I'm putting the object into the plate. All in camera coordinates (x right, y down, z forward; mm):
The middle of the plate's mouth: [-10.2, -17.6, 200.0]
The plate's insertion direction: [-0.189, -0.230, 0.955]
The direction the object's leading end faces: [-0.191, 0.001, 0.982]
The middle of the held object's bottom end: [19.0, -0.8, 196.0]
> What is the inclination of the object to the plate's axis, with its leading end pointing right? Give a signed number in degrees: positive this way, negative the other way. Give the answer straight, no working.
-0.4

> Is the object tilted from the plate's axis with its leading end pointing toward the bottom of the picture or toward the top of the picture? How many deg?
Down, 13.4°

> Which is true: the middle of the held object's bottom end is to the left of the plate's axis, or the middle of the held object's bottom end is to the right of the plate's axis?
Right

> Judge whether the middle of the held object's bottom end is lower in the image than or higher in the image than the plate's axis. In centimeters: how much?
Lower, 1.5 cm
